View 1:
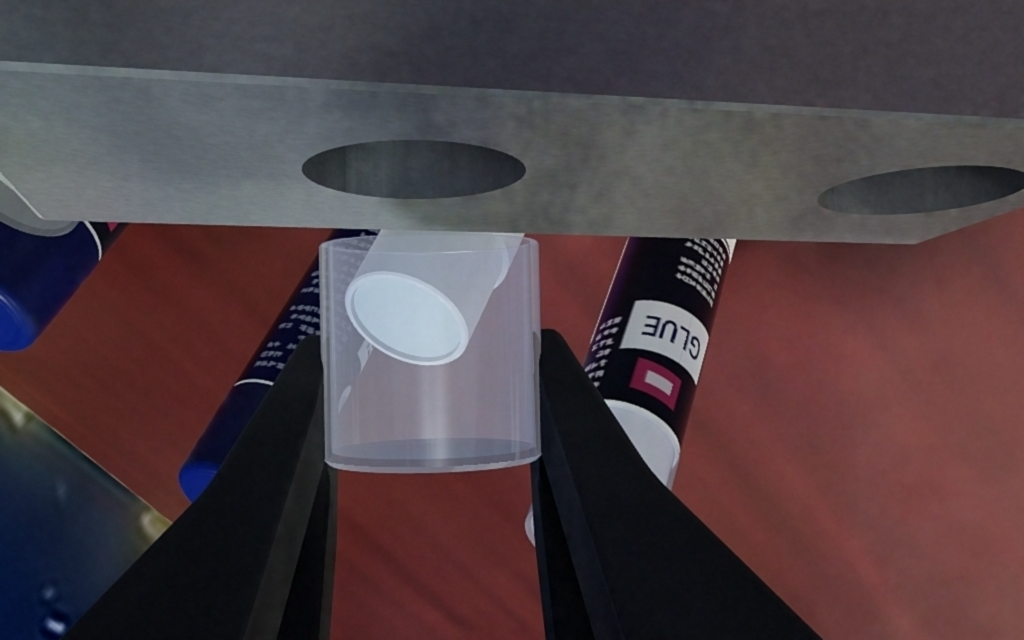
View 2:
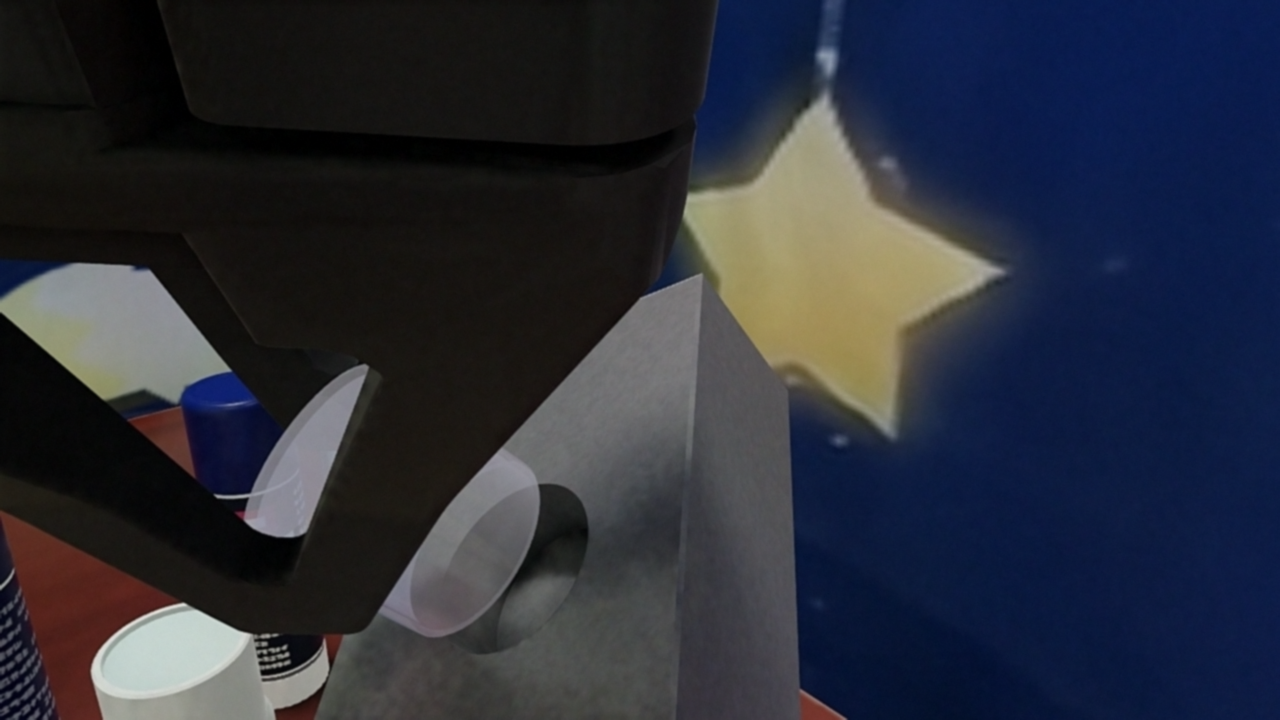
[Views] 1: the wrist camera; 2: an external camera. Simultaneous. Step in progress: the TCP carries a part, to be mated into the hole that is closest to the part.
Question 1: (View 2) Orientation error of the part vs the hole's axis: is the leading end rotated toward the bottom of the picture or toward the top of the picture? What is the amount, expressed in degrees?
up, 5°

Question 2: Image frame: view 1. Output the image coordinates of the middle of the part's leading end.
(429,243)

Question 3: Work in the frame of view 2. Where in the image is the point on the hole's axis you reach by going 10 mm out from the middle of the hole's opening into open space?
(464,527)

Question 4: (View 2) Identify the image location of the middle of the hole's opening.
(511,563)

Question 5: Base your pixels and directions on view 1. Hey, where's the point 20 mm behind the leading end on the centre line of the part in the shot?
(433,418)

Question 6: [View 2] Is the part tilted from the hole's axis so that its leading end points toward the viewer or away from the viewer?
toward

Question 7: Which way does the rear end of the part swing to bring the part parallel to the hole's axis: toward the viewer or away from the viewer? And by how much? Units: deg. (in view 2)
toward, 4°

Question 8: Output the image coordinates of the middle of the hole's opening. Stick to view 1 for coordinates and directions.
(414,172)

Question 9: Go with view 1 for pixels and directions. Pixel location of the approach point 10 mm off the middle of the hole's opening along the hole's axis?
(415,257)

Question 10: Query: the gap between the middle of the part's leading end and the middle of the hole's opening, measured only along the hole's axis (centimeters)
0.8 cm

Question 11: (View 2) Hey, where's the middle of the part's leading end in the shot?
(470,543)

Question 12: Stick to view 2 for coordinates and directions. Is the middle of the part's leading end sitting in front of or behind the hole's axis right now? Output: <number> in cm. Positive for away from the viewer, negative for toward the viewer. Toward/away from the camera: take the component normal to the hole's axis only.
-0.1

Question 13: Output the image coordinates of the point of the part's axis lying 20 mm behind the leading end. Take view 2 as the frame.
(346,470)

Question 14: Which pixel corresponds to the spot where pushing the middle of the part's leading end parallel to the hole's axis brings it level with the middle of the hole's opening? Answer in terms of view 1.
(429,172)

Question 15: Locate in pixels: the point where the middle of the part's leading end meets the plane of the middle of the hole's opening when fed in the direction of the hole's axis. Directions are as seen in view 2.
(510,573)
